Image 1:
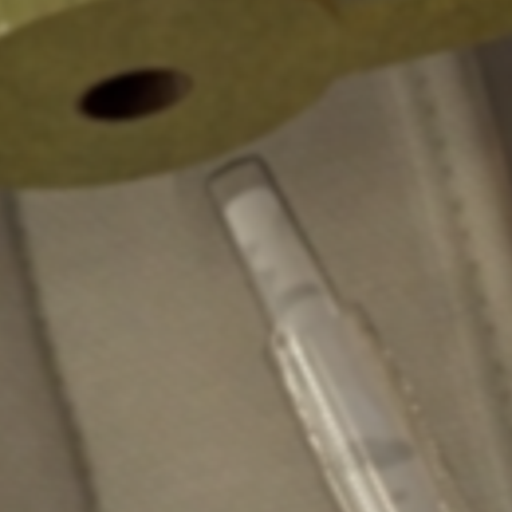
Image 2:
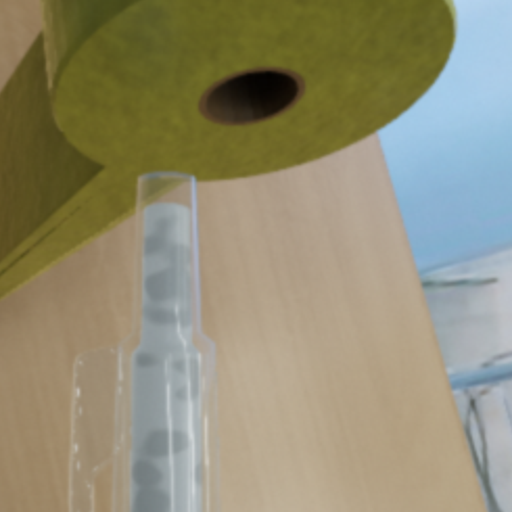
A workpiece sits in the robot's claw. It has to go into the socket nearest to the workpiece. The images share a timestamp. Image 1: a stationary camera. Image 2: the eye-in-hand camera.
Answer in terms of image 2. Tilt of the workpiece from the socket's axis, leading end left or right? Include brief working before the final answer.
Leading end at [167, 176]
30 mm back along its center line: [167, 495]
If it were straight, that would be at [214, 498]
The difference has a component of 51.6 px left
At about 11.18 px/mm, that's 51.6 / 11.18 = 4.6 mm
Its rear end leans asin(4.6 / 30) = 9° that way, so its leading end points right
Final answer: Right
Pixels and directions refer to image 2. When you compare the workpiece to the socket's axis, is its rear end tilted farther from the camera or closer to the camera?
Farther
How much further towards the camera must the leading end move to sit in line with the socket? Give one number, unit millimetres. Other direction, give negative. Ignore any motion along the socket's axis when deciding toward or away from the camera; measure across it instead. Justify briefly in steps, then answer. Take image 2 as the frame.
Image 2: leading end at [167, 176], socket at [251, 98]
Image 1: leading end at [231, 169], socket at [133, 95]
Let g be the gap along the axis, d the offset away from image 2's camera, and s the offset to the right in image 2
s ≈ -9.2 mm
In image 2 it looks 5.3 mm out along the axis: 0.87 g + 0.48 d + 0.04 s = 5.3
In image 1 it looks 8.1 mm out along the axis: 0.91 g - 0.28 d - 0.31 s = 8.1
Solving: g = 6.0 mm, d = 0.9 mm
Final answer: 0.9
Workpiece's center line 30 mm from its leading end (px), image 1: [385, 476]
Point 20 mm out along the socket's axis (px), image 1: [185, 314]
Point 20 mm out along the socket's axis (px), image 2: [288, 298]
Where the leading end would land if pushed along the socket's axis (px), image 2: [158, 120]
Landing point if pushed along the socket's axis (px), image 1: [216, 107]
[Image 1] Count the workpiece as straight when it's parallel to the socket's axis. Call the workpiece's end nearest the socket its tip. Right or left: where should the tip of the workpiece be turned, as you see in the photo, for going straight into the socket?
right
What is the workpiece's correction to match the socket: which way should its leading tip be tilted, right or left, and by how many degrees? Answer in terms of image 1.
Right, 12 degrees
